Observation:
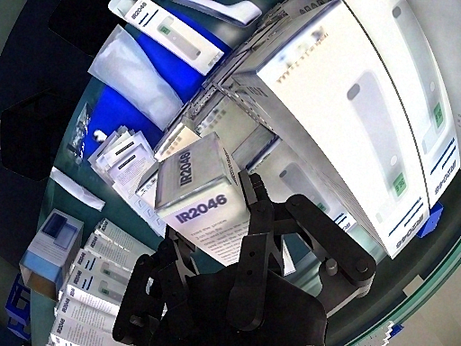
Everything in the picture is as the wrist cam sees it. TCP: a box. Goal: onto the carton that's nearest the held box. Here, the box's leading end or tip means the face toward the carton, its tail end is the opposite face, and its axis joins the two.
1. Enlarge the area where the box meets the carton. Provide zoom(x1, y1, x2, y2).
zoom(120, 116, 350, 346)
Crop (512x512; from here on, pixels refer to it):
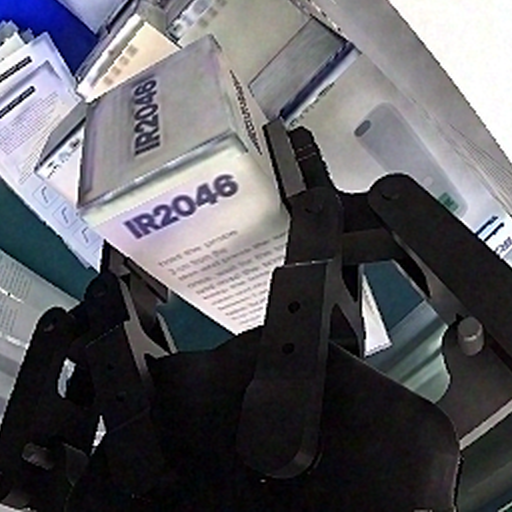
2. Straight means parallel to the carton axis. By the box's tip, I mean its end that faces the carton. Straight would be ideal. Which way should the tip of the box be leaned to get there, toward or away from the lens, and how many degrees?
Away from the lens, 15.3°
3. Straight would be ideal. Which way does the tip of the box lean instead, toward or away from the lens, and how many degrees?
Toward the lens, 15.3°
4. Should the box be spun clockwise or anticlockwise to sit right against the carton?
anticlockwise
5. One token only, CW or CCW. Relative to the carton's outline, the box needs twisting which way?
CCW
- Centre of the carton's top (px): (242, 156)
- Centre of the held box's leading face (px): (260, 211)
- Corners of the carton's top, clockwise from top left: (133, 11), (379, 205), (322, 260), (72, 92)
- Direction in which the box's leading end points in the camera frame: [-0.18, -0.64, 0.75]
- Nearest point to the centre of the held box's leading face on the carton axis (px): (258, 206)
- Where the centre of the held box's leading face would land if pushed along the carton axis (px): (244, 160)
